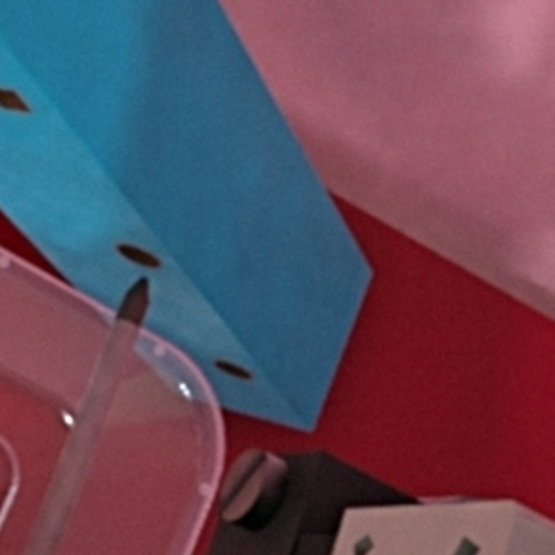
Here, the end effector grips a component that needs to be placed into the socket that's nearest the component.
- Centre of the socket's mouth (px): (138, 256)
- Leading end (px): (145, 277)
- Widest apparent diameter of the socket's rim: 43 px
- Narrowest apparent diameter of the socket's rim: 14 px
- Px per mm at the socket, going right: 5.7
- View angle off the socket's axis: 71°
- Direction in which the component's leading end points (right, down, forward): [0.37, -0.85, 0.37]
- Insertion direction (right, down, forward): [0.41, -0.86, 0.31]
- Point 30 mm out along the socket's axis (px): (70, 409)
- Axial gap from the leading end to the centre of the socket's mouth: 6 mm
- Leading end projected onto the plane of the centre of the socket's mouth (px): (158, 248)
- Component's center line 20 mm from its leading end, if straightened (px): (98, 383)
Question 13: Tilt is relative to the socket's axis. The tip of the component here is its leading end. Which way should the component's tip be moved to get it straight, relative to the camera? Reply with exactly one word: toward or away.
toward
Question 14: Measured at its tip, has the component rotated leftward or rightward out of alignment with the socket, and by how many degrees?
Leftward, 2°
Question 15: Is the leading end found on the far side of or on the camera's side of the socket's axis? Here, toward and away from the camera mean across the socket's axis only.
Camera's side
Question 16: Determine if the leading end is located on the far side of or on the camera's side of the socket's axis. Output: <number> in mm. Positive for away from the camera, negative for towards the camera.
-8
